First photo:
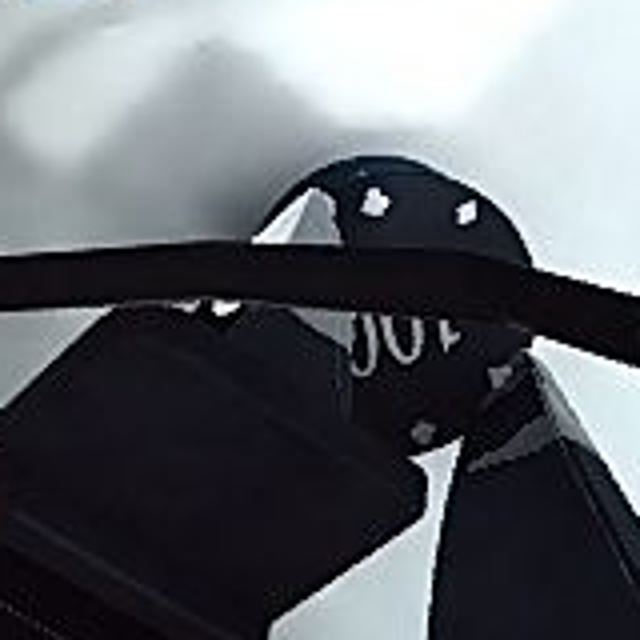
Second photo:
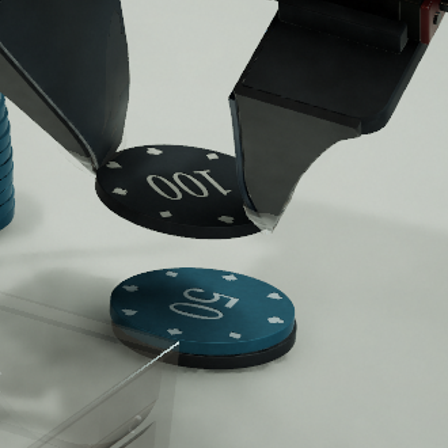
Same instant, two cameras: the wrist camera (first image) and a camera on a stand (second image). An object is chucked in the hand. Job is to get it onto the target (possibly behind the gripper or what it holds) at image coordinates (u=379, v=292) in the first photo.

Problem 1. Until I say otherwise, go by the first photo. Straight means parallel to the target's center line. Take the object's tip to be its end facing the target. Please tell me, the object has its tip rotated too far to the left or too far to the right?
Too far to the left.
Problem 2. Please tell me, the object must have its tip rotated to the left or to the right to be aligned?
To the right.
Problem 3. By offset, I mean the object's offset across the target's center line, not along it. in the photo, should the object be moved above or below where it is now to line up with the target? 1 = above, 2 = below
2
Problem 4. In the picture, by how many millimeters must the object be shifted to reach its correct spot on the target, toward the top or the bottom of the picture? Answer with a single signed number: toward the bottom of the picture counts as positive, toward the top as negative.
+3 mm
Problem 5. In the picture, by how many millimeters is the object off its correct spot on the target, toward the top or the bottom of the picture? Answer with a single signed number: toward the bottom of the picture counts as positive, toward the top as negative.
-3 mm
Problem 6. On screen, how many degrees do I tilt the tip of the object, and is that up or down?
4°, down
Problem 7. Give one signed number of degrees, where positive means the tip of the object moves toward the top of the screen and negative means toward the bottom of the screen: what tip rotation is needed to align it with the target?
-4
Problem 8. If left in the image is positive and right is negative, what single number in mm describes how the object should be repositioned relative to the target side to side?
-4 mm
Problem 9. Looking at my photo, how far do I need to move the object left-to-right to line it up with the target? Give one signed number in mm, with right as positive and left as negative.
+4 mm
